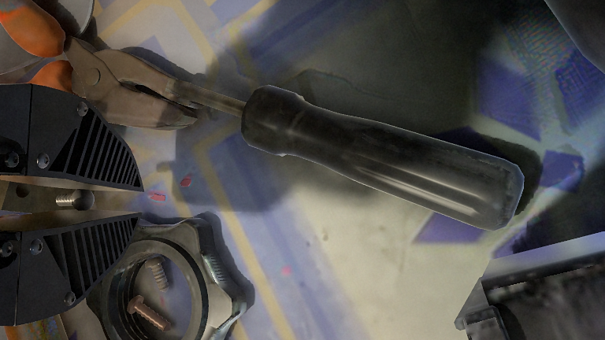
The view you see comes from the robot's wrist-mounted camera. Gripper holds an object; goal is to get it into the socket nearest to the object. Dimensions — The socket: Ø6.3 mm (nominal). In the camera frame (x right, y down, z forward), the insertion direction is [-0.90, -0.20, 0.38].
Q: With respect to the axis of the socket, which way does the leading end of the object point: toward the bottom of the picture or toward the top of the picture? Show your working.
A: Leading end at (58, 200)
10 mm back along its center line: (75, 199)
If it were straight, that would be at (78, 206)
The difference has a component of 5.7 px toward the top of the picture
At about 2.87 px/mm, that's 5.7 / 2.87 = 2.0 mm
Its back end leans asin(2.0 / 10) = 12° that way, so its leading end points toward the bottom of the picture
Answer: Down
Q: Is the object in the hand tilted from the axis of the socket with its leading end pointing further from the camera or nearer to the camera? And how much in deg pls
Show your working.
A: Leading end at (58, 200)
10 mm back along its center line: (75, 199)
If it were straight, that would be at (78, 206)
The difference has a component of 4.2 px nearer to the camera
At about 2.11 px/mm, that's 4.2 / 2.11 = 2.0 mm
Its back end leans asin(2.0 / 10) = 12° that way, so its leading end points further from the camera
Answer: Further, 12°
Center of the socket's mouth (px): (23, 189)
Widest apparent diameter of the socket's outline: 17 px
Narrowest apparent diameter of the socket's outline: 14 px
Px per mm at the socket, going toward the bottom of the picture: 2.7
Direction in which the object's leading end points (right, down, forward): [-0.86, 0.05, 0.51]
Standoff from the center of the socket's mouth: 19.2 mm
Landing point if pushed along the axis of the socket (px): (21, 188)
